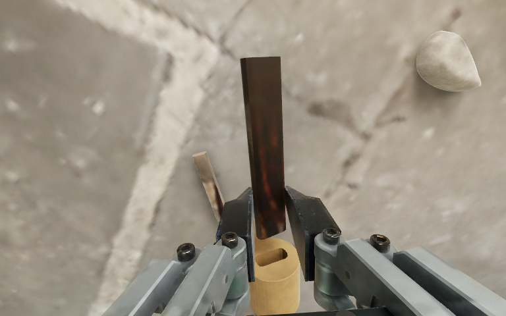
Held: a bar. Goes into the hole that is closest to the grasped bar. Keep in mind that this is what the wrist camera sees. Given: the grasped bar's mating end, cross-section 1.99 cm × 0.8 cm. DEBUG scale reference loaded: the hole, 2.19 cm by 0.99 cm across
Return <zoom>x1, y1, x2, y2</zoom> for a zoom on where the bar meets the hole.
<zoom>190, 116, 390, 316</zoom>
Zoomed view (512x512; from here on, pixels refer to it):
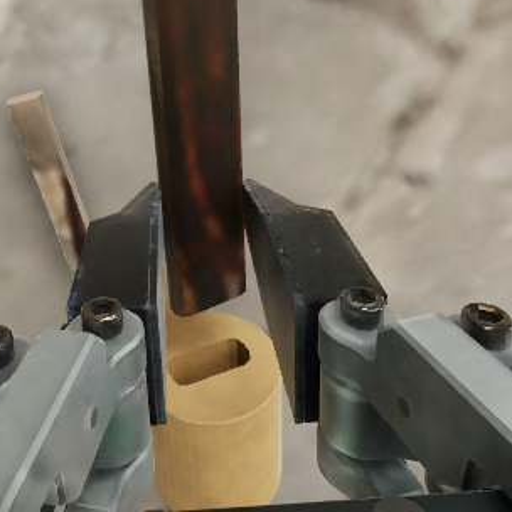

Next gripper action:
Roll the bar 6° clockwise, as seen from its tail end. Then slide it straight in.

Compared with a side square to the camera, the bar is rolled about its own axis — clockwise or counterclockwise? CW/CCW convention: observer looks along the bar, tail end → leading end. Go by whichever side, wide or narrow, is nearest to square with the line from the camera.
counterclockwise

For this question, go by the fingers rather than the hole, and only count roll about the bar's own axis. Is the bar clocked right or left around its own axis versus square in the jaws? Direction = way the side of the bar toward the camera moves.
right

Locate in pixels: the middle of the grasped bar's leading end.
(207, 296)

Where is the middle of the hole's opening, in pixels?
(208, 360)

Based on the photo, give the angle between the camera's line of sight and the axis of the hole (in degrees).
45°

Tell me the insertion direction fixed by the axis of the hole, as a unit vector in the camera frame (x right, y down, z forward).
[0.07, 0.93, 0.35]

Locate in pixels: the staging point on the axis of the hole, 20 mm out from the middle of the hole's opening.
(205, 297)

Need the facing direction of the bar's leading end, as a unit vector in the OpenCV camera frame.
[0.08, 0.93, 0.35]

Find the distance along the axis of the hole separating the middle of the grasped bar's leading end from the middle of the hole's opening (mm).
20.6 mm

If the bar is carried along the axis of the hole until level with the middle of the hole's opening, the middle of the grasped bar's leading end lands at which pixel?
(211, 361)

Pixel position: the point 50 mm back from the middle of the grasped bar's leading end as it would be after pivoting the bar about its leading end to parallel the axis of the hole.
(197, 106)
